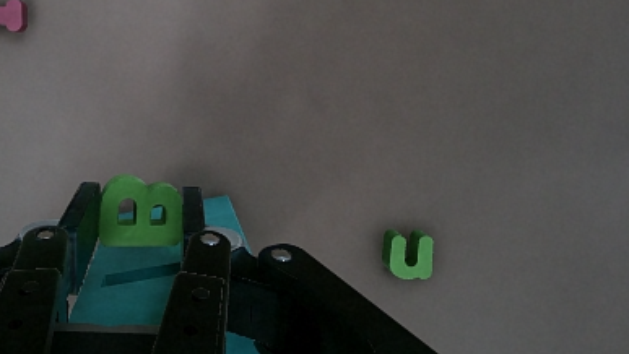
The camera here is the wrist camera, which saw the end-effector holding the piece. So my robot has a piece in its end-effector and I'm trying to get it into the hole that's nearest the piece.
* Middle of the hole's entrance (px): [143, 274]
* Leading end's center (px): [139, 242]
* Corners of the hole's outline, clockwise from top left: [104, 275], [184, 261], [185, 273], [100, 287]
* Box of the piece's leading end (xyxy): [98, 238, 179, 246]
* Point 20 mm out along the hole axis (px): [134, 224]
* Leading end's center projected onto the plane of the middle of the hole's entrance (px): [145, 276]
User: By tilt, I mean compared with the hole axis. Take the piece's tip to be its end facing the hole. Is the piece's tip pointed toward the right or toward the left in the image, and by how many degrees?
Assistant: Toward the left, 15°
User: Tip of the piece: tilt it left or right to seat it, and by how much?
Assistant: Right by 15°
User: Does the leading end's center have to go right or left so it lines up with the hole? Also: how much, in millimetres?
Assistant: Left, 0.5 mm
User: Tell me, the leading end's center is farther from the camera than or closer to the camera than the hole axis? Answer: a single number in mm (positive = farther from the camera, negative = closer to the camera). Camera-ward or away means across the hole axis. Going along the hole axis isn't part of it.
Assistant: -1.7
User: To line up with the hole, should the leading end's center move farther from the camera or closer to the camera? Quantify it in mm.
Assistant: Farther, 1.7 mm
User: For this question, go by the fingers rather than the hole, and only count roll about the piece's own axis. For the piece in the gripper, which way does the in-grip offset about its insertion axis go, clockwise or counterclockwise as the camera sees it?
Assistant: counterclockwise
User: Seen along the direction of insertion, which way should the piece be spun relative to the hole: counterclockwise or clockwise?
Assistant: It should be spun clockwise.
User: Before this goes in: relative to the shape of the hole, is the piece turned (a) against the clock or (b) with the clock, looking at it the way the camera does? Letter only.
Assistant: a
